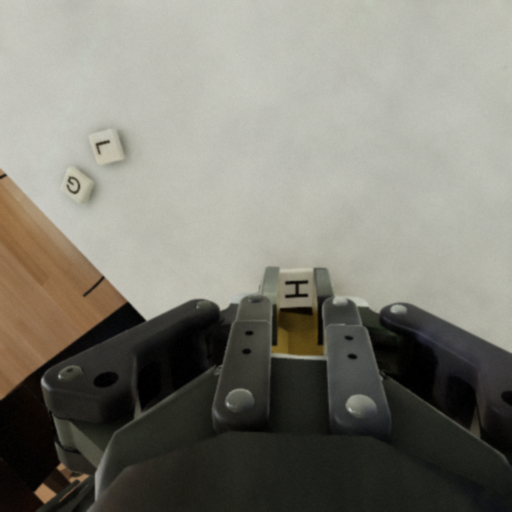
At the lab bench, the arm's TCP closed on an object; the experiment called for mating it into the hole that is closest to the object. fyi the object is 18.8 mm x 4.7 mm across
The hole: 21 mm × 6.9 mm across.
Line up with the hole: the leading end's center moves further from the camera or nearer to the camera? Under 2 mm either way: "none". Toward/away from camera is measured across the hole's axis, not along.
nearer

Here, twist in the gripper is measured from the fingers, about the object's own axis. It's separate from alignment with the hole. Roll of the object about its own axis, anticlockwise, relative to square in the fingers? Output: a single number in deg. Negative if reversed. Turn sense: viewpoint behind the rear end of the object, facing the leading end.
+8

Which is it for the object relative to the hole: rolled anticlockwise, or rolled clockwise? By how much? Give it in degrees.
anticlockwise, 20°

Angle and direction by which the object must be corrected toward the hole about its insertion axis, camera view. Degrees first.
20° clockwise

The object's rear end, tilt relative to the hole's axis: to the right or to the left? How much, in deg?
left, 1°
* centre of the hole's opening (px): [297, 309]
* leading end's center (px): [296, 305]
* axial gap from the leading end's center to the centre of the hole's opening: 0 mm
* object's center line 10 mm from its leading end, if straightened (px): [296, 287]
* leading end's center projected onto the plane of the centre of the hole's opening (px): [296, 306]
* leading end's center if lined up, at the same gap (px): [297, 308]
